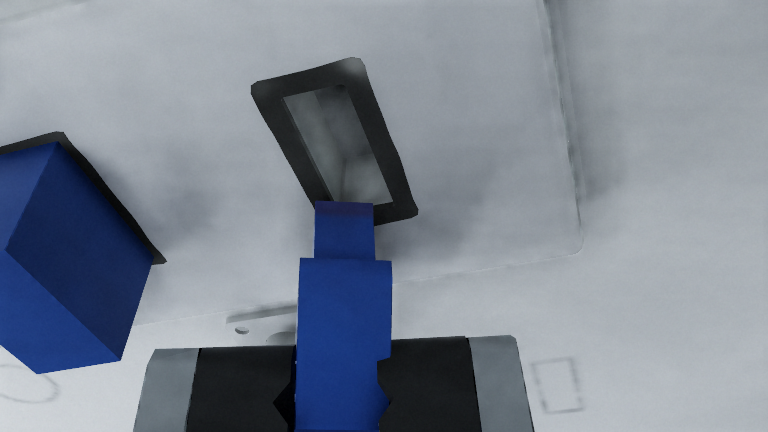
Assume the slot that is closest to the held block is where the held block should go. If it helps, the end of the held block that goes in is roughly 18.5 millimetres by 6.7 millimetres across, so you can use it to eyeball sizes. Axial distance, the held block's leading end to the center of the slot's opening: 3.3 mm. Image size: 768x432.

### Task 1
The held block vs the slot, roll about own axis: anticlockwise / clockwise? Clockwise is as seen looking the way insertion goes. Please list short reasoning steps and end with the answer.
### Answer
Across its leading end, its midline runs from (311, 251) to (365, 253)
Matched to the slot, that would run from (313, 258) to (363, 246)
So it's rolled about 24° clockwise
=> clockwise
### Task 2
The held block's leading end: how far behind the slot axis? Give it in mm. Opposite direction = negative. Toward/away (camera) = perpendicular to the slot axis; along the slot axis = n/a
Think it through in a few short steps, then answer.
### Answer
Leading end at (338, 252), slot at (341, 156)
Gap along the axis ≈ 3.3 mm
Pushed straight in, it lands at (340, 232)
Its miss has a component of 76.0 px away from the viewer
Scale that way ≈ 5.75 px/mm
Offset = 76.0 / 5.75 = 13.2 mm
=> 13.2
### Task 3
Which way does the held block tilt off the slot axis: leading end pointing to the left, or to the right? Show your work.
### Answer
Leading end at (338, 252)
20 mm back along its center line: (338, 397)
If it were straight, that would be at (325, 396)
The difference has a component of 13.2 px to the right
At about 9.41 px/mm, that's 13.2 / 9.41 = 1.4 mm
Its back end leans asin(1.4 / 20) = 4° that way, so its leading end points to the left
=> left
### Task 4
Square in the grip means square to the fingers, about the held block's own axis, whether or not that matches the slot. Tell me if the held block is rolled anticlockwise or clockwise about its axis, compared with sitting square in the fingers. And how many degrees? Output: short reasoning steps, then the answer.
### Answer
Across its leading end, its midline runs from (311, 251) to (365, 253)
Square in the fingers, that would run from (311, 253) to (365, 251)
So it's rolled about 8° clockwise
=> clockwise, 8°
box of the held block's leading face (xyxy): [308, 200, 373, 297]
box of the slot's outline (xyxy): [278, 82, 396, 217]
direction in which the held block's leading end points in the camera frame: [-0.04, -0.74, 0.67]
